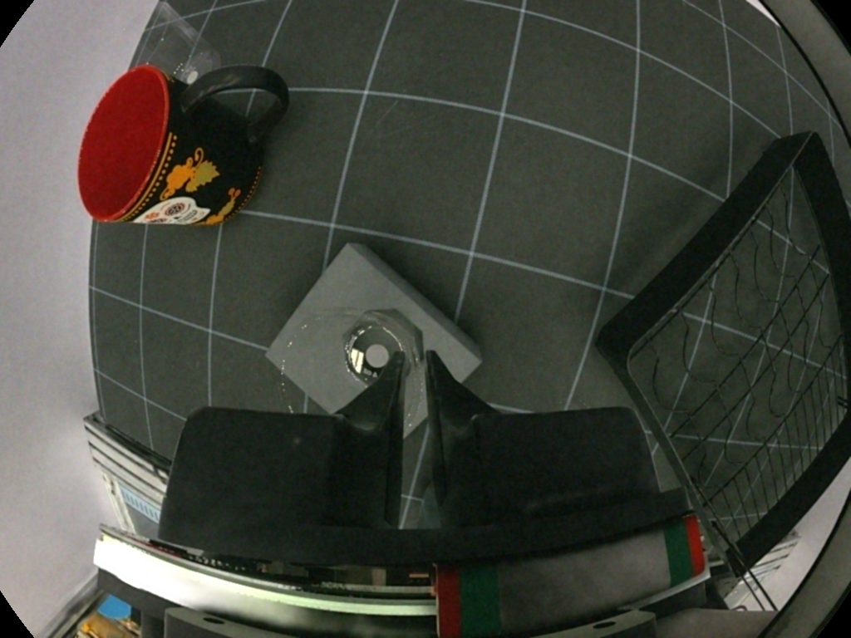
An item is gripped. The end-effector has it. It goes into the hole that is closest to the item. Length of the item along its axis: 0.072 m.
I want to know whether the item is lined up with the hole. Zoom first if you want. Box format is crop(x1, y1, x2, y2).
crop(270, 270, 480, 480)
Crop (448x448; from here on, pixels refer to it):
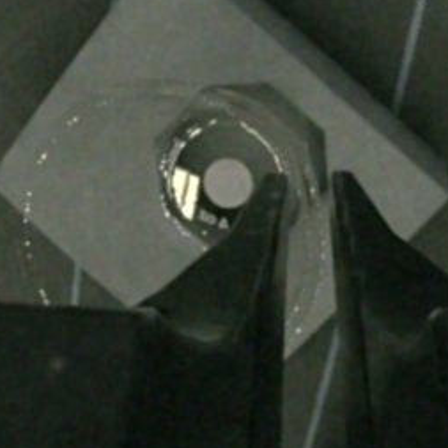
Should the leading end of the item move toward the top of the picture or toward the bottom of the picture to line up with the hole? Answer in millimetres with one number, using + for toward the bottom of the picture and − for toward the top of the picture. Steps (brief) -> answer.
Leading end at [233, 179], hole at [239, 170]
Gap along the axis ≈ 5.9 mm
Pushed straight in, it lands at [237, 173]
Its miss has a component of 3.5 px toward the bottom of the picture
Scale that way ≈ 3.27 px/mm
Offset = 3.5 / 3.27 = 1.1 mm
=> -1.1
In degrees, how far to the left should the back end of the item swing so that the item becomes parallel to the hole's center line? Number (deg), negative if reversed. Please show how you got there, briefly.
Leading end at [233, 179]
50 mm back along its center line: [188, 218]
If it were straight, that would be at [187, 242]
The difference has a component of 2.6 px to the right
At about 4.31 px/mm, that's 2.6 / 4.31 = 0.6 mm
Its back end leans asin(0.6 / 50) = 1° that way, so its leading end points to the left
=> 1
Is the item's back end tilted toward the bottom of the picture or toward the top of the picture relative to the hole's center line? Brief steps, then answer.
Leading end at [233, 179]
50 mm back along its center line: [188, 218]
If it were straight, that would be at [187, 242]
The difference has a component of 24.5 px toward the top of the picture
At about 4.2 px/mm, that's 24.5 / 4.2 = 5.8 mm
Its back end leans asin(5.8 / 50) = 7° that way, so its leading end points toward the bottom of the picture
=> Up
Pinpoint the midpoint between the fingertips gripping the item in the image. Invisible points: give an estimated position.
[309, 163]
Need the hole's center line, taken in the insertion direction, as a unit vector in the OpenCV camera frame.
[0.08, -0.19, 0.98]
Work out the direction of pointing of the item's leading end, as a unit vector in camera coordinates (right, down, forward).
[0.07, -0.07, 0.99]
